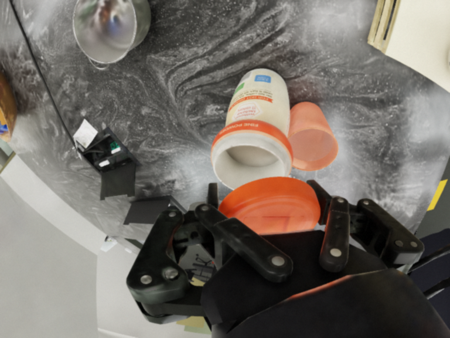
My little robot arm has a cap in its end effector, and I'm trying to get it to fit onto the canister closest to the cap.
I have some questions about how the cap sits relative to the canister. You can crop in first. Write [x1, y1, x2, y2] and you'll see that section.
[180, 80, 400, 300]
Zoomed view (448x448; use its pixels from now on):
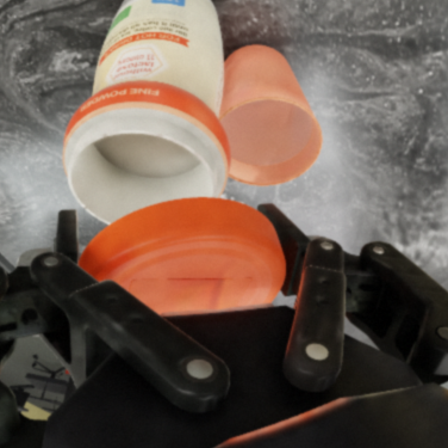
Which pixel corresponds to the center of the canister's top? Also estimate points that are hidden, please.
(140, 188)
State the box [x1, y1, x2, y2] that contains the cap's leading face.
[77, 195, 277, 319]
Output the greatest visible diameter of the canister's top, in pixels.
150 px
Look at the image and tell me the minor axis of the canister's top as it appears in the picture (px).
100 px
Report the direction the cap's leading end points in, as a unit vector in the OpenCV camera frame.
[-0.03, -0.67, 0.74]
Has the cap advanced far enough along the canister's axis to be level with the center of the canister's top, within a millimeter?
no
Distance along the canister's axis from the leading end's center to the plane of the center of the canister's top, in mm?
37.9 mm
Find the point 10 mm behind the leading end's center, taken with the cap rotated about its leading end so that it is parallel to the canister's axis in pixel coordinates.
(176, 294)
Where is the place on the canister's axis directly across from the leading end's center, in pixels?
(125, 264)
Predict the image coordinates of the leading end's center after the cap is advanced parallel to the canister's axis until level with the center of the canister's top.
(187, 192)
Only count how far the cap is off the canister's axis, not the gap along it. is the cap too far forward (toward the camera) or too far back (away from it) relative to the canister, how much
too far forward, 1.8 mm
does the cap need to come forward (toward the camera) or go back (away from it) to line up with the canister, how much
back, 1.8 mm
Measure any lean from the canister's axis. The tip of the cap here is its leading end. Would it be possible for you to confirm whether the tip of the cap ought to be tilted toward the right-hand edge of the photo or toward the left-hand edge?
It ought to be tilted toward the right-hand edge.
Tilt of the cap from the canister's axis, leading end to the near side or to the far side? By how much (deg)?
far side, 5°
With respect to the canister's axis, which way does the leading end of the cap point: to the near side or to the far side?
far side
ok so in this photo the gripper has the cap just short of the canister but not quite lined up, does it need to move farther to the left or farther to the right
farther to the left
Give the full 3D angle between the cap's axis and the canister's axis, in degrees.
15°
